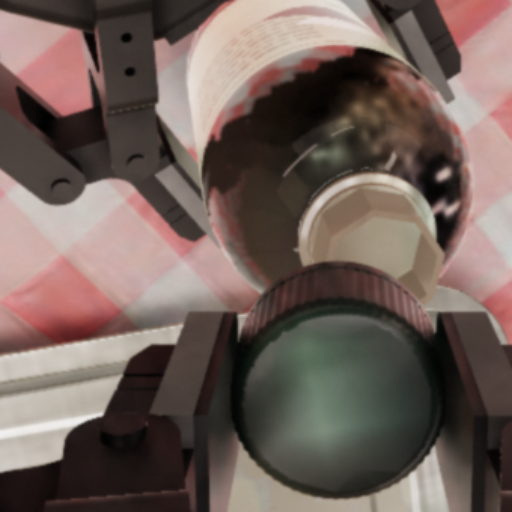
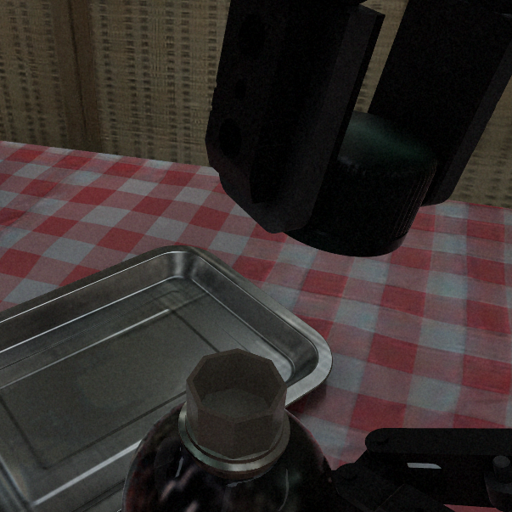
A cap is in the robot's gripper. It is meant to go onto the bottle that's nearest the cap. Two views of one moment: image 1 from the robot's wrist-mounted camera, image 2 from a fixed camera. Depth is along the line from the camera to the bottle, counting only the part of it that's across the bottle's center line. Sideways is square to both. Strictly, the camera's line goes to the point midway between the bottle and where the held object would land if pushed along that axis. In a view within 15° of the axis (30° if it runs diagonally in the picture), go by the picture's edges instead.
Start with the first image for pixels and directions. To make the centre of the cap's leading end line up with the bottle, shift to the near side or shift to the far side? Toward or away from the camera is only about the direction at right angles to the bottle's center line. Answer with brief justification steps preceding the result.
The first image: leading end at (337, 355), bottle at (383, 268)
The second image: leading end at (330, 215), bottle at (236, 383)
Let g be the gap along the axis, d the offset away from the first image's camera, and s the offset to the right in the first image
s ≈ -13.0 mm
In the first image it looks 8.1 mm out along the axis: 0.43 g + 0.9 d + 0.06 s = 8.1
In the second image it looks 34.6 mm out along the axis: 0.68 g + 0.38 d - 0.62 s = 34.6
Solving: g = 45.7 mm, d = -12.0 mm
Answer: Far side
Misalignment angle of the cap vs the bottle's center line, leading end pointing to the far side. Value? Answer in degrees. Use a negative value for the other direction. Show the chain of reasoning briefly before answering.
Leading end at (337, 355)
10 mm back along its center line: (338, 383)
If it were straight, that would be at (349, 387)
The difference has a component of 8.3 px to the near side
At about 6.27 px/mm, that's 8.3 / 6.27 = 1.3 mm
Its rear end leans asin(1.3 / 10) = 7° that way, so its leading end points to the far side
Answer: +7
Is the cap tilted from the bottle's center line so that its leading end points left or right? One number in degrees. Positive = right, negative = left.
+7
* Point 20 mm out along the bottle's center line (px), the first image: (406, 312)
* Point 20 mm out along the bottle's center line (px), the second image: (239, 321)
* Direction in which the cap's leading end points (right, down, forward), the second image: [-0.15, 0.79, 0.59]
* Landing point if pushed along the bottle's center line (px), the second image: (305, 373)
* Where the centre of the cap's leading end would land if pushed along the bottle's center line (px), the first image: (297, 244)
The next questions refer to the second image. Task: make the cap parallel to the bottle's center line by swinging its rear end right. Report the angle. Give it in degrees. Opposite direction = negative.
-10
